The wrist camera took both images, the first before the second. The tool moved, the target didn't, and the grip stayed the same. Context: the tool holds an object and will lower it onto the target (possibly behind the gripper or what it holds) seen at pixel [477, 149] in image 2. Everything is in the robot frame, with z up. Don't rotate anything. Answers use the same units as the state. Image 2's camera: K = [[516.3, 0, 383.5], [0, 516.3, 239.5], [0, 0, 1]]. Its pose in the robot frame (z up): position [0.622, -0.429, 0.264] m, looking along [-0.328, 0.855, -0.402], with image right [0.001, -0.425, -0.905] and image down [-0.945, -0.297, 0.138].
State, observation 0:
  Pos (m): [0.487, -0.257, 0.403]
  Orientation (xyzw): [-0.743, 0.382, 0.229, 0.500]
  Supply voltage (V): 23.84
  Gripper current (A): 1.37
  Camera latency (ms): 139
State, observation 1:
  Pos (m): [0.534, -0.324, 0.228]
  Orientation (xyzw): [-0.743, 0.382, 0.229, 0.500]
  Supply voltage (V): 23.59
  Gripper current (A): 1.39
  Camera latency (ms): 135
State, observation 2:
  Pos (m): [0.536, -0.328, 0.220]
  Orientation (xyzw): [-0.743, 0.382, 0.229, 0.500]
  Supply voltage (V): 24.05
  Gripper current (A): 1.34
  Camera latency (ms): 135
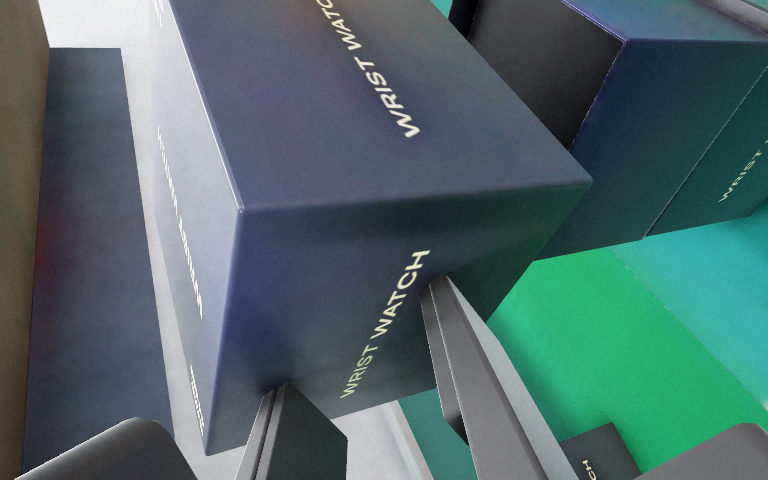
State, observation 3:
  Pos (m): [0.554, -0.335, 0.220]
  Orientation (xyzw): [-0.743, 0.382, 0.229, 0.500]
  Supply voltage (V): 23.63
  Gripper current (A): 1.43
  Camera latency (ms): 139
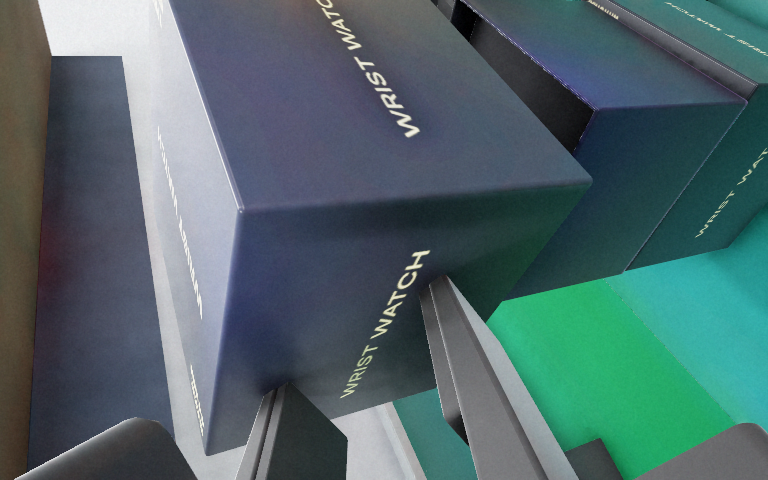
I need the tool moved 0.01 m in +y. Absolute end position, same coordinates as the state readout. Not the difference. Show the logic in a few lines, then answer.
Now at [0.554, -0.335, 0.220]
Move by [0.000, 0.010, 0.000]
x: 0.554 + 0.000 = 0.554
y: -0.335 + 0.010 = -0.325
z: 0.220 + 0.000 = 0.220
Final answer: [0.554, -0.325, 0.220]
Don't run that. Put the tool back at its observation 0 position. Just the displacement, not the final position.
[-0.067, 0.078, 0.183]
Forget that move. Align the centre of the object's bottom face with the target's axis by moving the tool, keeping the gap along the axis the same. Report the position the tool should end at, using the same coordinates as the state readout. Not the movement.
[0.559, -0.303, 0.220]
